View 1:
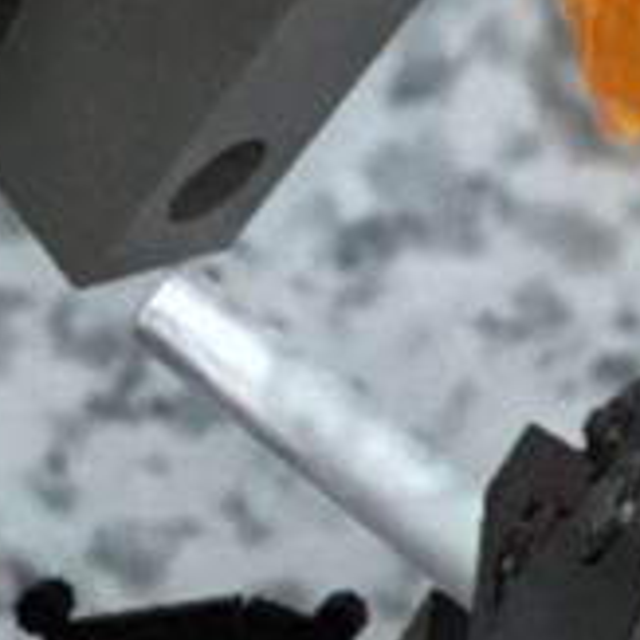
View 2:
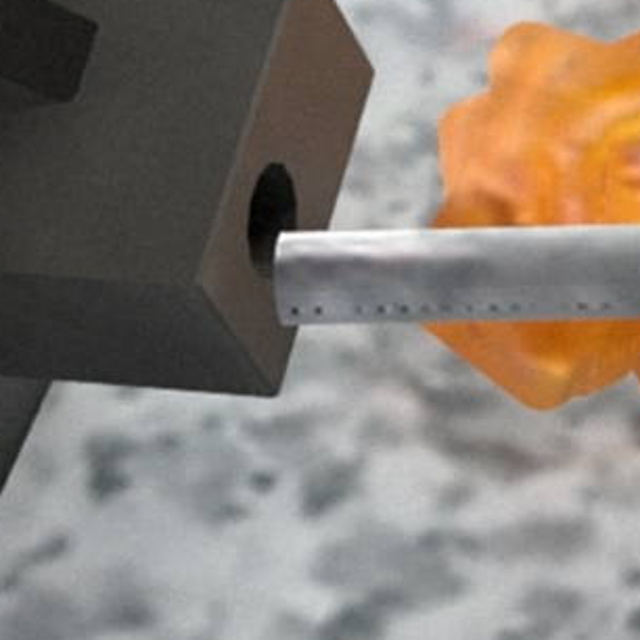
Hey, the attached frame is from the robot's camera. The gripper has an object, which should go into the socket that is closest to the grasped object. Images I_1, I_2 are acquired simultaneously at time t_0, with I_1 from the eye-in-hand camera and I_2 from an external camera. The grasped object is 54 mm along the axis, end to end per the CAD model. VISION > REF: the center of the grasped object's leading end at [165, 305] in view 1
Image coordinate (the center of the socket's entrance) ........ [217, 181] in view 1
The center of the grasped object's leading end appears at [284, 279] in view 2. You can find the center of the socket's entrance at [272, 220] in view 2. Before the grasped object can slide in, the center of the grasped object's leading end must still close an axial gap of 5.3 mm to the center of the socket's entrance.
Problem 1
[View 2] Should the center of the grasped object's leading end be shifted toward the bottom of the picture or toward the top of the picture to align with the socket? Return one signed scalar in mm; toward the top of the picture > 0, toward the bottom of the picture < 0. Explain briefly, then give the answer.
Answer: Leading end at [284, 279], socket at [272, 220]
Gap along the axis ≈ 5.3 mm
Pushed straight in, it lands at [226, 275]
Its miss has a component of 57.1 px toward the bottom of the picture
Scale that way ≈ 11.7 px/mm
Offset = 57.1 / 11.7 = 4.9 mm
So: 4.9

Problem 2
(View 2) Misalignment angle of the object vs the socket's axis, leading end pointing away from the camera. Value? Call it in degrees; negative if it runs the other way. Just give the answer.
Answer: -12

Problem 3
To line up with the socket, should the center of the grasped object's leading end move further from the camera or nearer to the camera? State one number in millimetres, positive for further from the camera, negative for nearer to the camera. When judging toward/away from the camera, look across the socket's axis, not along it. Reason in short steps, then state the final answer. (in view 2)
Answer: View 2: leading end at [284, 279], socket at [272, 220]
View 1: leading end at [165, 305], socket at [217, 181]
Let g be the gap along the axis, d the offset away from view 2's camera, and s the offset downward in view 2
s ≈ 4.9 mm
In view 2 it looks 1.3 mm out along the axis: 0.91 g + 0.42 d = 1.3
In view 1 it looks -9.6 mm across the axis (right is positive): 0.9 d - 0.44 s = -9.6
Solving: g = 5.2 mm, d = -8.3 mm
So: 8.3

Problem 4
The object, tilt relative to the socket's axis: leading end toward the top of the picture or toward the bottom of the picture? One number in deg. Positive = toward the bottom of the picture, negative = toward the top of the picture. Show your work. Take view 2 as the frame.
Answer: Leading end at [284, 279]
20 mm back along its center line: [521, 273]
If it were straight, that would be at [507, 294]
The difference has a component of 21.6 px toward the top of the picture
At about 12.13 px/mm, that's 21.6 / 12.13 = 1.8 mm
Its back end leans asin(1.8 / 20) = 5° that way, so its leading end points toward the bottom of the picture
So: 5

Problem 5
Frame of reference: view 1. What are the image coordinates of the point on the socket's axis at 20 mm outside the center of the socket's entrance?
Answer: [364, 363]

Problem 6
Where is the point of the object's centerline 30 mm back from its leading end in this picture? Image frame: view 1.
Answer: [452, 531]

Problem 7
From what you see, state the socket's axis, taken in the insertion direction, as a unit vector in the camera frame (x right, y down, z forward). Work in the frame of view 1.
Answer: [-0.62, -0.68, 0.38]

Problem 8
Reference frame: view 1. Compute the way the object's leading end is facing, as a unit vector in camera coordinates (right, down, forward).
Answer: [-0.78, -0.53, 0.32]

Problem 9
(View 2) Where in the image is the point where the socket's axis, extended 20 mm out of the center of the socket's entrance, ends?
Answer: [488, 234]

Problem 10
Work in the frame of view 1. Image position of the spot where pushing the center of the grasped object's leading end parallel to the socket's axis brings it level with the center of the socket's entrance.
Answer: [128, 257]

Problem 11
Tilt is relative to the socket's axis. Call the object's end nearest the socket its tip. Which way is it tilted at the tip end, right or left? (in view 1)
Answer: left
